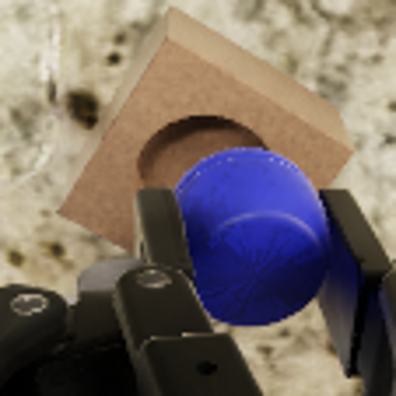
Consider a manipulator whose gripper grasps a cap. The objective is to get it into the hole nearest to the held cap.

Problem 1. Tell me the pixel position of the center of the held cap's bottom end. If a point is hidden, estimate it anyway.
(240, 209)
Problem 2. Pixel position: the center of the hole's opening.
(205, 182)
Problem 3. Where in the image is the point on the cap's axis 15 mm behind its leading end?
(250, 249)
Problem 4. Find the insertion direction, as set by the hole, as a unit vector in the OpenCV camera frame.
[0.06, -0.56, 0.83]
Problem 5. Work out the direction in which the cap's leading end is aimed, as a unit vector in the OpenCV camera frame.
[-0.03, -0.63, 0.78]
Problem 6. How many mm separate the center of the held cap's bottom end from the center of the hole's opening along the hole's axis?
18.4 mm
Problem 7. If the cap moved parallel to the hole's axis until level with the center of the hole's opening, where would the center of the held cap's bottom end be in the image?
(236, 173)
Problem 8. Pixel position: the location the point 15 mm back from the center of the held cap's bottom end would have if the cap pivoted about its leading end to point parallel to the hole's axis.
(244, 243)
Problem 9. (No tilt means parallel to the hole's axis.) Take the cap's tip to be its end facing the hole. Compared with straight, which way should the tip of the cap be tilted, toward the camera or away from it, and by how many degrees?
Away from the camera, 5°
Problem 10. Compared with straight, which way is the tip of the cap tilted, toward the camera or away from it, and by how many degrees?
Toward the camera, 5°
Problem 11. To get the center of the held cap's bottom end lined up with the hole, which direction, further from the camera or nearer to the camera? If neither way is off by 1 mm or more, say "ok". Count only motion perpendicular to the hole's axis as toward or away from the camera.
further
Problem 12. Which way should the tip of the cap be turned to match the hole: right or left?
Right
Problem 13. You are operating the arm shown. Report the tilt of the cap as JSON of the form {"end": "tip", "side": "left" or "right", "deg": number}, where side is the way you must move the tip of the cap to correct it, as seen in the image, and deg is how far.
{"end": "tip", "side": "right", "deg": 5}
